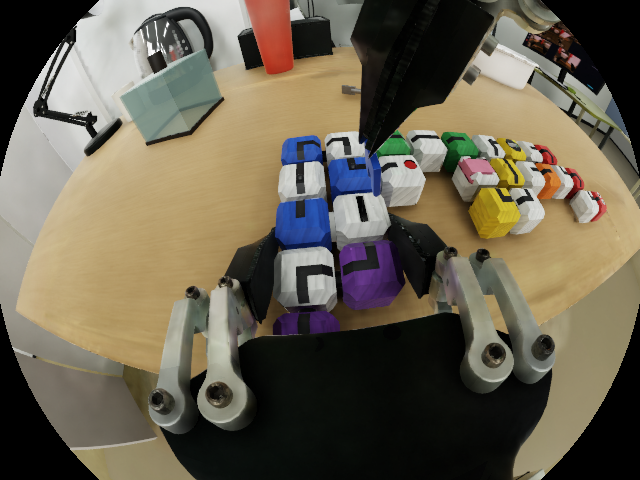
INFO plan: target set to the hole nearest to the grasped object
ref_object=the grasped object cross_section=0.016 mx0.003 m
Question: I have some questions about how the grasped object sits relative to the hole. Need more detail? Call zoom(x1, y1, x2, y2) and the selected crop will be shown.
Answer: zoom(280, 130, 410, 260)
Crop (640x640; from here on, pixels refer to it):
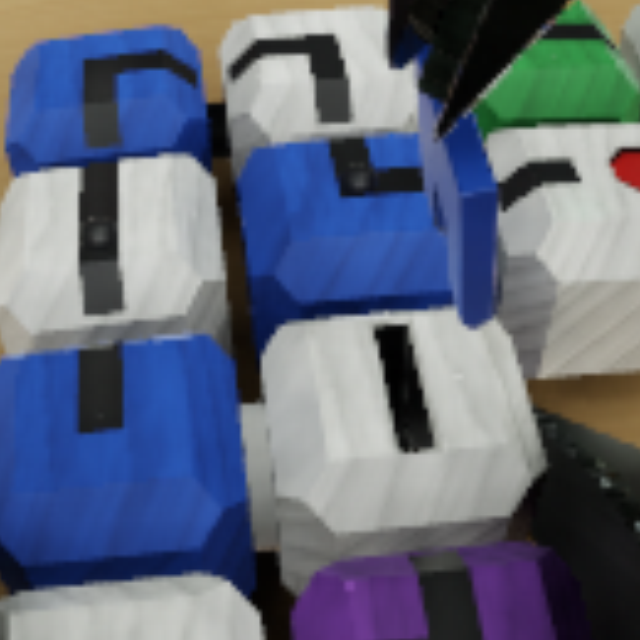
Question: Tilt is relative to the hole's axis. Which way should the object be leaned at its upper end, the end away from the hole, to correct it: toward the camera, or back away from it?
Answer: Back away from it
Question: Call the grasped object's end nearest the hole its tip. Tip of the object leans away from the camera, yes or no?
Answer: Yes
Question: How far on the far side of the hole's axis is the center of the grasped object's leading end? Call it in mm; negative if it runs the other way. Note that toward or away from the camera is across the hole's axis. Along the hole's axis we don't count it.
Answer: 1.0
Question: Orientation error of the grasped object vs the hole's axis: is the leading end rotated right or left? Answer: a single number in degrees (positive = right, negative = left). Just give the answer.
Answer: 4
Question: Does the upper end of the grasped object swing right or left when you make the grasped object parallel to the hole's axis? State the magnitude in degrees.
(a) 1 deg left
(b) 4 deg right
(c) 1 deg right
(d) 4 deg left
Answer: b
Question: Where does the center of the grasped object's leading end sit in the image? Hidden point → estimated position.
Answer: (457, 265)
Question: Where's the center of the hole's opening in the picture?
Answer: (403, 382)
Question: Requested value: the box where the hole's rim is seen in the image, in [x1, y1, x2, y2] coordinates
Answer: [372, 321, 436, 448]
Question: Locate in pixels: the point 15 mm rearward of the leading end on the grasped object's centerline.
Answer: (455, 168)
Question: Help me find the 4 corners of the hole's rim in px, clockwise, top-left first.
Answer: (372, 324), (407, 321), (436, 444), (398, 448)
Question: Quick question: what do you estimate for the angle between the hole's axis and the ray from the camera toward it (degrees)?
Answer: 39 deg
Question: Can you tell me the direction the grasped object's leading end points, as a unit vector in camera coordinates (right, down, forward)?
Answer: [0.21, 0.31, 0.93]
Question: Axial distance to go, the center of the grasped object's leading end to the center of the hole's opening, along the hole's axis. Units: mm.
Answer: 17.0 mm
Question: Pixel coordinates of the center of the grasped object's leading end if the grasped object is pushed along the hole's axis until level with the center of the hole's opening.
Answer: (443, 379)
